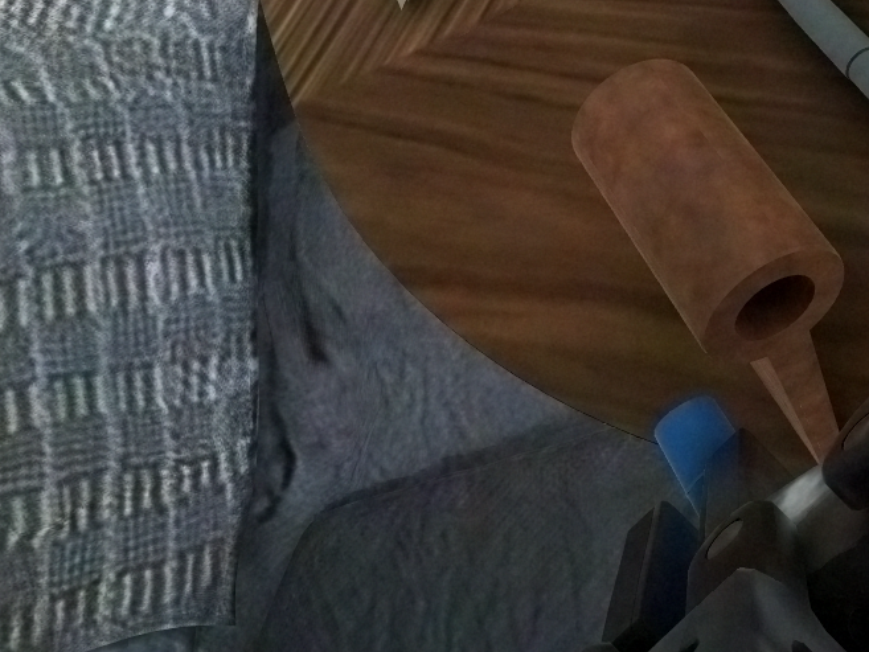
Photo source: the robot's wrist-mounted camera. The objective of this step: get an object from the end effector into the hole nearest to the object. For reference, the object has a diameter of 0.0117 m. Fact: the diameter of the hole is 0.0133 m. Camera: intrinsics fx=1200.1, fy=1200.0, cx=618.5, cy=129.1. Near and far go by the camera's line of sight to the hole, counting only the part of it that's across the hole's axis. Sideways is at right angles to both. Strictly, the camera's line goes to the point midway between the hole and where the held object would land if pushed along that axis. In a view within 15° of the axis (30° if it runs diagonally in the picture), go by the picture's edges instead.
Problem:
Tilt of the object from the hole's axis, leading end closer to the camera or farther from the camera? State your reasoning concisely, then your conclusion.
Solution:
If it were straight, the object would be seen about 63° from end-on
It's seen about 70° from end-on
Its tail end leans 70 - 63 = 7° farther from the camera, so its leading end points closer to the camera
So: Closer
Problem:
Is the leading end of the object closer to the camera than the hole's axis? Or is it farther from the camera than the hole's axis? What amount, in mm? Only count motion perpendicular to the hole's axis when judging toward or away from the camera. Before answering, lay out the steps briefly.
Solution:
Leading end at [683, 416], hole at [775, 308]
Gap along the axis ≈ 2.0 mm
Pushed straight in, it lands at [677, 406]
Its miss has a component of 27.0 px farther from the camera
Scale that way ≈ 3.34 px/mm
Offset = 27.0 / 3.34 = 8.1 mm
So: 8.1 mm farther
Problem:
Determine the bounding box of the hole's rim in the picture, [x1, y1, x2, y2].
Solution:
[734, 275, 815, 340]
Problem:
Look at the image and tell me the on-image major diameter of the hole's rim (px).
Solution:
93
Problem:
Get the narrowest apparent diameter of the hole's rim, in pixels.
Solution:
46
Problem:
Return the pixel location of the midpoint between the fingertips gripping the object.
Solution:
[740, 532]
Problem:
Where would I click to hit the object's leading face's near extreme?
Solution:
[675, 406]
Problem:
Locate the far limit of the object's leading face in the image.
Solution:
[692, 426]
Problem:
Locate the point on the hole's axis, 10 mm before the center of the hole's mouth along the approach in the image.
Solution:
[813, 360]
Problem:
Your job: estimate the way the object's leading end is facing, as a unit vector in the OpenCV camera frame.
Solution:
[-0.47, -0.69, 0.55]
